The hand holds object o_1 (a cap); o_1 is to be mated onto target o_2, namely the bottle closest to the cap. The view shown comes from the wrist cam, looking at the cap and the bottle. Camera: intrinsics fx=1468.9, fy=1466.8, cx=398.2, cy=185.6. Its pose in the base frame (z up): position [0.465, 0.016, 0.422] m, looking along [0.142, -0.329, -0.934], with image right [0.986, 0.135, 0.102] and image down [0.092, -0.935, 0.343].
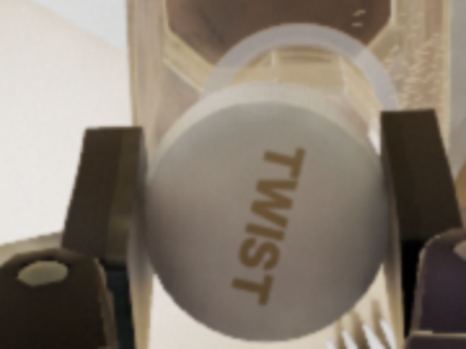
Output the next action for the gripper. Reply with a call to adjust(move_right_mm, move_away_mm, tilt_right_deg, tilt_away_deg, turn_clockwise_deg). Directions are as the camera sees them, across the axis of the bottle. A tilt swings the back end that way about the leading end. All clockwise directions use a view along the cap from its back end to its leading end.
adjust(5.9, 2.9, 0, 14, 0)
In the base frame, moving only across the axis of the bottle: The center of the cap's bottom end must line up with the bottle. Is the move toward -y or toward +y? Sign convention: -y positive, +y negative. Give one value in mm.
1.7
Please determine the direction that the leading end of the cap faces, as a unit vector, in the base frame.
[0.05, -0.24, -0.97]
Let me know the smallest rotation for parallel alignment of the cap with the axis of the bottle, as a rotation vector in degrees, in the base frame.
[14, 3, 0]
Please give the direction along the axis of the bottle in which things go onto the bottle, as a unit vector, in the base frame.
[0.00, 0.00, -1.00]
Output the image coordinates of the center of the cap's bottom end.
(266,200)
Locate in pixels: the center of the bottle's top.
(305,164)
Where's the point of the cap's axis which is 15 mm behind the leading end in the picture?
(265,214)
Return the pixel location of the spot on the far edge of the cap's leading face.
(277,318)
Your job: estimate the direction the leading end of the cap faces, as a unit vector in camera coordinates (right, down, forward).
[-0.09, -0.11, 0.99]
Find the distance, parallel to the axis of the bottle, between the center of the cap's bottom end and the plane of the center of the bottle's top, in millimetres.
20.9 mm
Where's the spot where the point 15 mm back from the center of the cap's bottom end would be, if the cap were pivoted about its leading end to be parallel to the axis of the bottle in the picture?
(268,242)
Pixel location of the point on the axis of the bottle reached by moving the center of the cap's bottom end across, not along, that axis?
(312,216)
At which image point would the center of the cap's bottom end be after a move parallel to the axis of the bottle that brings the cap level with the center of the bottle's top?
(263,150)
